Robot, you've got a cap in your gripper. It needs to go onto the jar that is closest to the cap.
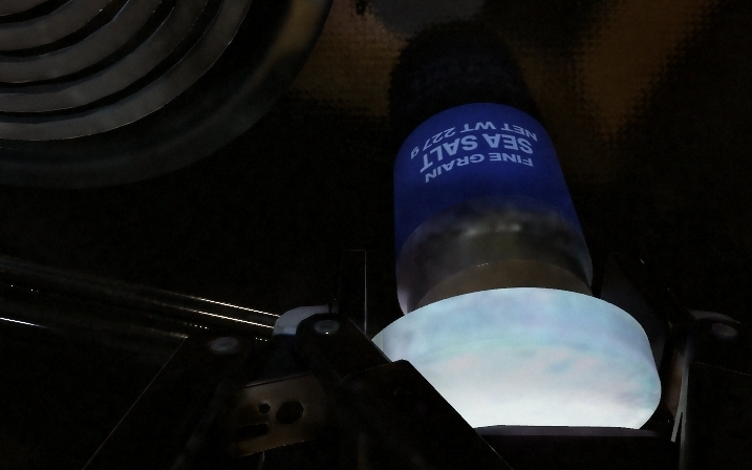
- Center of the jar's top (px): (501, 326)
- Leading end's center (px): (499, 370)
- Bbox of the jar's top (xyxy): [408, 261, 596, 381]
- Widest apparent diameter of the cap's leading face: 294 px
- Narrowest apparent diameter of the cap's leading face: 141 px
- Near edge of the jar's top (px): (489, 262)
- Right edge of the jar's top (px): (597, 310)
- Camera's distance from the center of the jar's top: 20.2 cm
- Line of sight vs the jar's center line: 52°
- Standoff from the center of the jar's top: 39 mm
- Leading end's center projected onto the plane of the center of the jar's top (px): (477, 250)
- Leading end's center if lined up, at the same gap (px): (525, 443)
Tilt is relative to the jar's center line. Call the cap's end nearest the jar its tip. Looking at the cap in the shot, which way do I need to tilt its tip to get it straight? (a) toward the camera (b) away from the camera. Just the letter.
b
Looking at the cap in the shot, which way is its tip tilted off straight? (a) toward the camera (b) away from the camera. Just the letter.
a
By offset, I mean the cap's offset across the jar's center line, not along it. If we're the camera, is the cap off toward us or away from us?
toward us
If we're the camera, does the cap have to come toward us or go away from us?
away from us
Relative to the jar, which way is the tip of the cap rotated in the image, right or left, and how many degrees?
Right, 2 degrees
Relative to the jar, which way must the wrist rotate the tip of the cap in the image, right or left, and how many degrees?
Left, 2 degrees
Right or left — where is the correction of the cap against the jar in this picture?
Right
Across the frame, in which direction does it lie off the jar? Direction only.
left
